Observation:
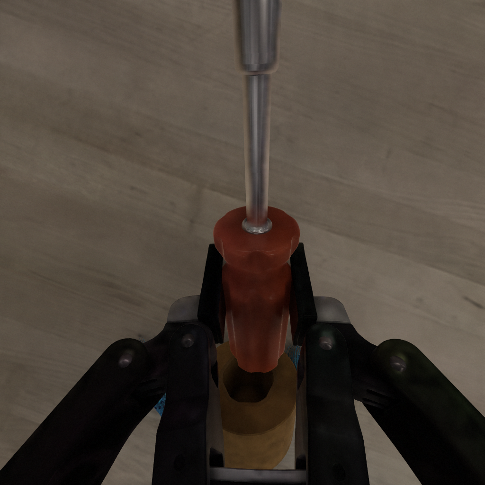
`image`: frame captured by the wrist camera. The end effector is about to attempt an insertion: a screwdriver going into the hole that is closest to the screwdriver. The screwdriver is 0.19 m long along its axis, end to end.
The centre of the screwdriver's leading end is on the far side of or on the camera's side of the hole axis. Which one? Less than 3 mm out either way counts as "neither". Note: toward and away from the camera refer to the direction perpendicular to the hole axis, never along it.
neither
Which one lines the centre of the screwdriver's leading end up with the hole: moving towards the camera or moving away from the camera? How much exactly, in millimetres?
Towards, 0.9 mm
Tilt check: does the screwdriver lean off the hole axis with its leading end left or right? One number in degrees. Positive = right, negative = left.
1
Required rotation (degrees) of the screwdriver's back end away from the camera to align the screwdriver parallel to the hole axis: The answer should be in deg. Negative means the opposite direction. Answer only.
12
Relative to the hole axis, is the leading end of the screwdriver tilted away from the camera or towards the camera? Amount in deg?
Away, 12°
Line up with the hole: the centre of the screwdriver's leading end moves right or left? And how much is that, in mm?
Left, 5.3 mm
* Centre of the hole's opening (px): (248, 376)
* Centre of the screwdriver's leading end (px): (257, 349)
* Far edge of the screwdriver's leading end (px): (256, 327)
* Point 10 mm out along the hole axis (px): (247, 366)
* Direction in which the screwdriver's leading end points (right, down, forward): [0.04, 0.77, 0.63]
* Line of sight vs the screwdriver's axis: 27°
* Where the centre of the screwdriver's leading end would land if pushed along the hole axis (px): (256, 375)
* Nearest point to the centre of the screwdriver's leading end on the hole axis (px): (247, 350)
